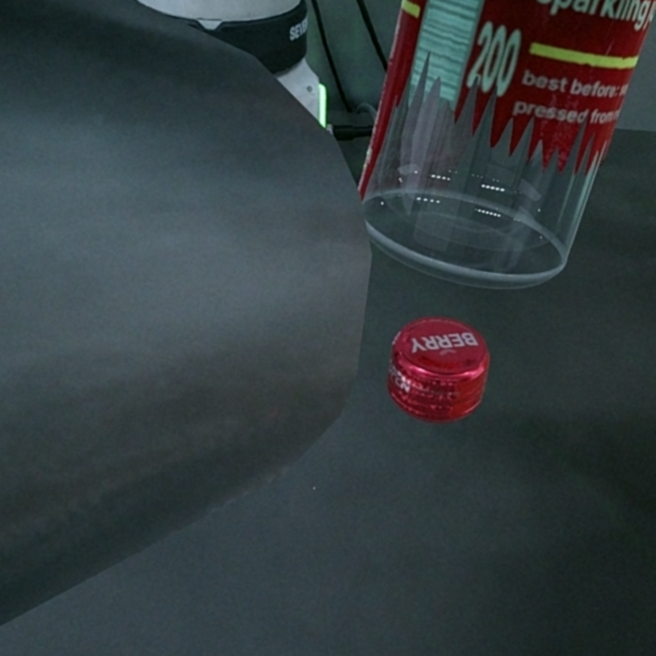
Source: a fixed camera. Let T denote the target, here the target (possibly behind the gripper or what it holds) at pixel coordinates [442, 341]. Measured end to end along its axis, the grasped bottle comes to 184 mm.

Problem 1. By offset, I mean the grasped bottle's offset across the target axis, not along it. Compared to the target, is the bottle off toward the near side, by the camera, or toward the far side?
Toward the near side, 2.2 mm.

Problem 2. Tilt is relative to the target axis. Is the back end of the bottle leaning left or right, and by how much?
Right, 5°

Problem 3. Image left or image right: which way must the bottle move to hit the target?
Image right

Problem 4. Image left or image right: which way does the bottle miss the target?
Image left

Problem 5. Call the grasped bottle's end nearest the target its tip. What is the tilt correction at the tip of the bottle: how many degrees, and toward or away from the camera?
10° away from the camera

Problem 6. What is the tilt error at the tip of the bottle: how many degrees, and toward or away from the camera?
10° toward the camera

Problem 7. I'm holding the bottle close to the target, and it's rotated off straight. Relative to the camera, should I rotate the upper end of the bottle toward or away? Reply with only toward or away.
toward
